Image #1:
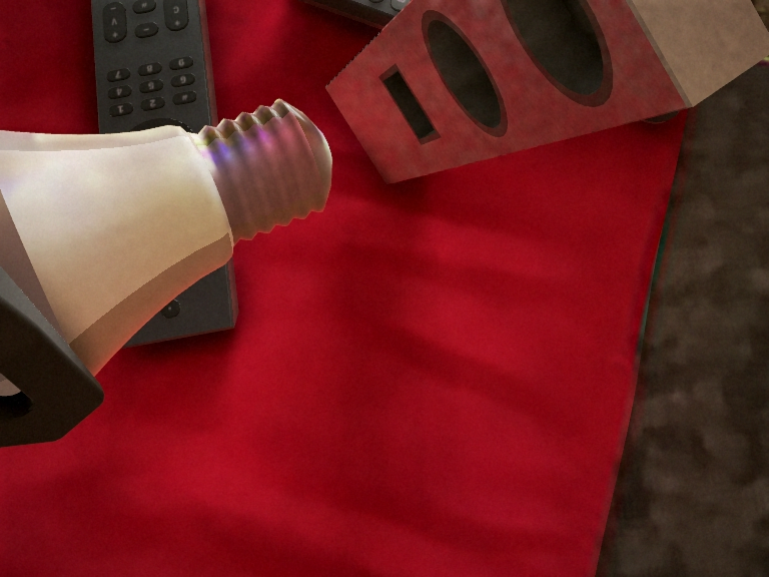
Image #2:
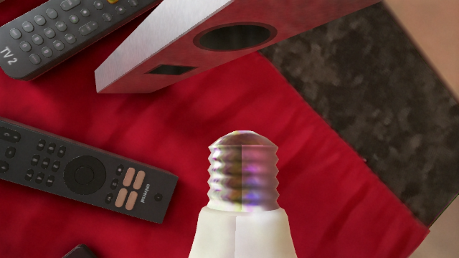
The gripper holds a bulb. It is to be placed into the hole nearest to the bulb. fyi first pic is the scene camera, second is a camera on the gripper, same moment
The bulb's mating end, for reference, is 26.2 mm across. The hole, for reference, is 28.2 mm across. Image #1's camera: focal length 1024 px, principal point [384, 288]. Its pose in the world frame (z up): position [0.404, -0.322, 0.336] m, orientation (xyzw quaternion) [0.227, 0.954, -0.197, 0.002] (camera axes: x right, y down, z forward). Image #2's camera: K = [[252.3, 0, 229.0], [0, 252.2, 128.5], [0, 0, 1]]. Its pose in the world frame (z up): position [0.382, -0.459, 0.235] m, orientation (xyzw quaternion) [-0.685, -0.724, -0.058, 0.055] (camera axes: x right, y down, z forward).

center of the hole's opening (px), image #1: [463, 75]
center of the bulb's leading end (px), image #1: [324, 146]
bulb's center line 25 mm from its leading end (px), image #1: [218, 187]
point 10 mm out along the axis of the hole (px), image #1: [428, 98]
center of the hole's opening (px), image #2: [234, 39]
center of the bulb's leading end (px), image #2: [243, 132]
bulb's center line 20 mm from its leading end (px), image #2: [243, 185]
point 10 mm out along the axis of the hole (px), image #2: [237, 64]
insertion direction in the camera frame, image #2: [-0.10, -0.99, -0.02]
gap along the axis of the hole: 37 mm
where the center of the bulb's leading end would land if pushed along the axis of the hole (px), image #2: [233, 34]
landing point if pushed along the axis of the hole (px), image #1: [459, 59]
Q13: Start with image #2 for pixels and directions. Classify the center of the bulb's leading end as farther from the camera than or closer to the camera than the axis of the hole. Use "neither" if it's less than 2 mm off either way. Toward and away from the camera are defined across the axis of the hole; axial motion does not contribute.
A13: closer
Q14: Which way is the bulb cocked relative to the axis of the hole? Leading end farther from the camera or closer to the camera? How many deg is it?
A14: 11° farther
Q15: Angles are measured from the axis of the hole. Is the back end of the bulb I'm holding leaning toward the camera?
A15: Yes.
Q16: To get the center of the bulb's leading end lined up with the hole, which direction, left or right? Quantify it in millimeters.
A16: 0 mm
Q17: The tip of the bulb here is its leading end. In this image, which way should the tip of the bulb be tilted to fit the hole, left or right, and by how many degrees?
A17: Left, 6 degrees
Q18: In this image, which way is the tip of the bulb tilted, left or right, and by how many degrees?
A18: Right, 6 degrees
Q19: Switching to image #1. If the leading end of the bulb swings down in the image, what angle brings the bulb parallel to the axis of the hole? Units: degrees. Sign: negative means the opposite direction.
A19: -11
